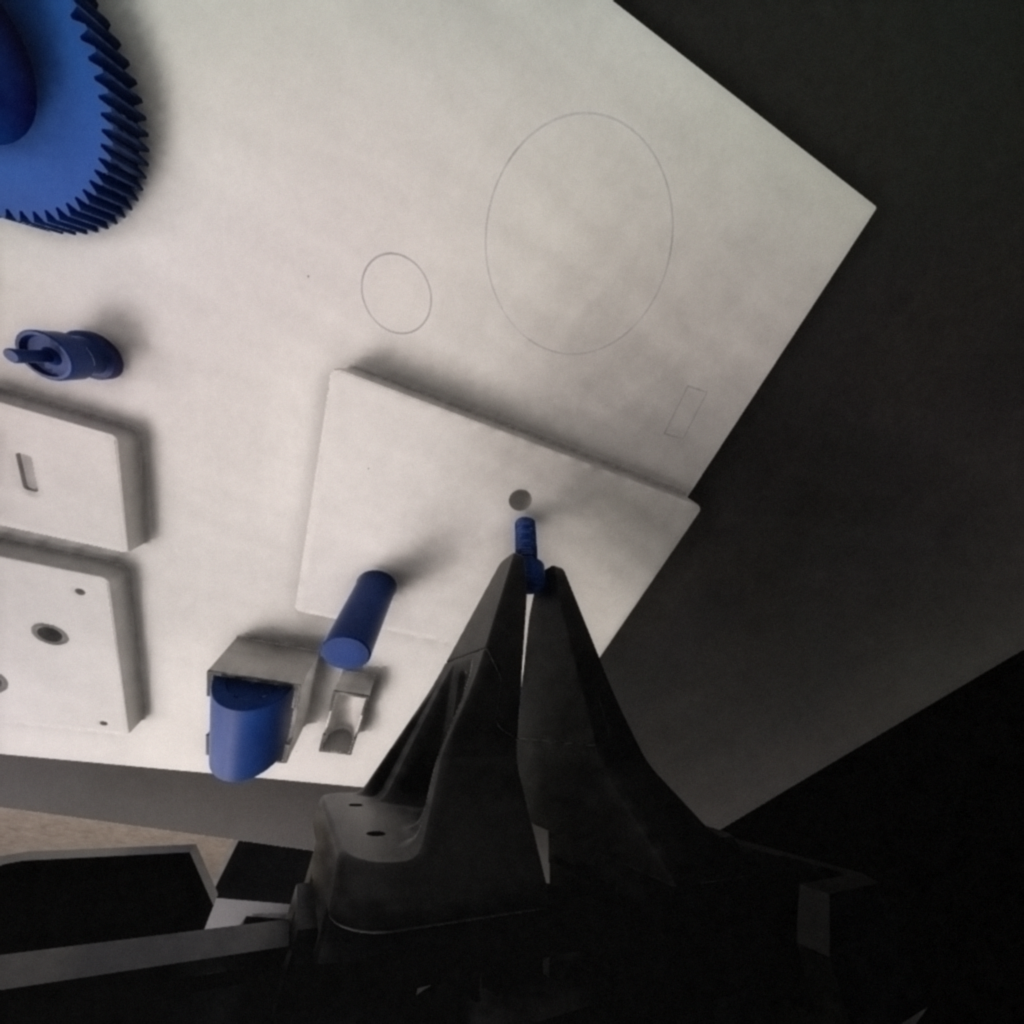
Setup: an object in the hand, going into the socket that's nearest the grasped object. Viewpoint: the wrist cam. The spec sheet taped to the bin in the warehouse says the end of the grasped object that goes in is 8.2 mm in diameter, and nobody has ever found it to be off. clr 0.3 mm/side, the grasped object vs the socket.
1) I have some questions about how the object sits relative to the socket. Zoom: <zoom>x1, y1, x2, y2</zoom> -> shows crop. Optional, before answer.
<zoom>460, 460, 600, 600</zoom>
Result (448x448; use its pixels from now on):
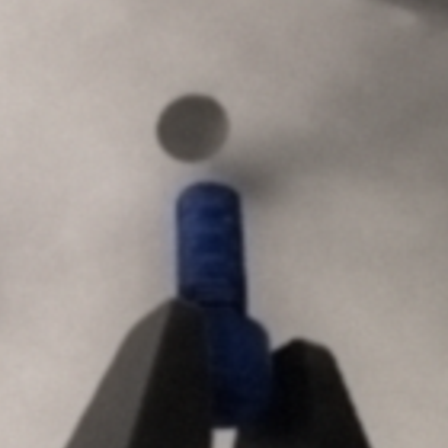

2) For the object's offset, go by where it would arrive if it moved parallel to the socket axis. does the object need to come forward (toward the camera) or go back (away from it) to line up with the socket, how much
forward, 8.8 mm

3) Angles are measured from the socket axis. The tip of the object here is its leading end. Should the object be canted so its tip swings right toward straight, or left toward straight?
Left

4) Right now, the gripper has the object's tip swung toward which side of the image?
Right

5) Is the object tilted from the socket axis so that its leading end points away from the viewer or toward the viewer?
Toward
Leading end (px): [208, 200]
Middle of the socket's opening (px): [193, 129]
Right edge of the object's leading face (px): [240, 196]
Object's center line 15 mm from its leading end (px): [211, 299]
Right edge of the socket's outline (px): [229, 119]
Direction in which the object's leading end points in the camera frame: [0.00, -0.74, 0.67]
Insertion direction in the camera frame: [-0.09, -0.43, 0.90]
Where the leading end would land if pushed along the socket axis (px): [205, 191]
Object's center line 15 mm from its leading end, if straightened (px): [224, 261]
